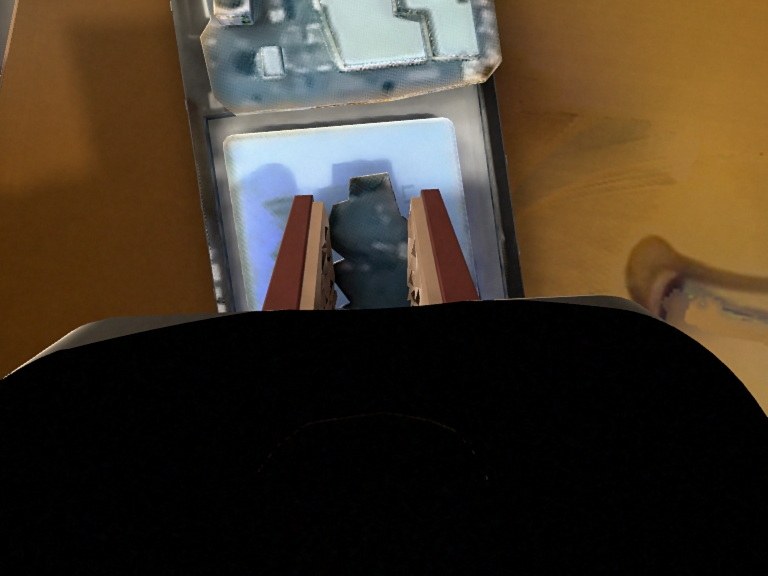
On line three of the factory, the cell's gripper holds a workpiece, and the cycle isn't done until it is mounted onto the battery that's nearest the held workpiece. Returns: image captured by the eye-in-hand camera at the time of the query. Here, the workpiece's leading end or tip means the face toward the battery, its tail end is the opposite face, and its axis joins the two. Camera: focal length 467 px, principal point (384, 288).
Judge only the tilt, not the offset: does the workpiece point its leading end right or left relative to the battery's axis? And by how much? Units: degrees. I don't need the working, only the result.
left, 1.4 deg
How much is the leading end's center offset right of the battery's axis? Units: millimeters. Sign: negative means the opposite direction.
3.7
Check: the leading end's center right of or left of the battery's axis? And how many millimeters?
right, 3.7 mm
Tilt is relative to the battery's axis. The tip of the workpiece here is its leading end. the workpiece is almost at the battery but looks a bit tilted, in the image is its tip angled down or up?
its tip is angled up.
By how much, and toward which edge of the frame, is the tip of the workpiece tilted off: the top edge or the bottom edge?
7.4° toward the top edge
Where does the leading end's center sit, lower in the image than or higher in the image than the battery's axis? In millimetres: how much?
lower, 1.1 mm
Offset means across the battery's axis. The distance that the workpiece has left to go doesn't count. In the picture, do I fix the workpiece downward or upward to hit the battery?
Fix it upward in the picture.
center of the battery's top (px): (360, 281)
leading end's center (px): (376, 286)
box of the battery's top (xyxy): [218, 100, 500, 461]
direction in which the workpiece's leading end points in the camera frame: [-0.03, -0.15, 0.99]
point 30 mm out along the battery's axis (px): (352, 283)
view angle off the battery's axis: 2.7 deg
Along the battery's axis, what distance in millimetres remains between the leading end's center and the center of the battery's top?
Unclear when looking along the axis: about 0 to 12 mm. A look from the side would help.
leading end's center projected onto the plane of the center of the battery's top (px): (376, 286)
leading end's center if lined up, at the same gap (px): (359, 282)
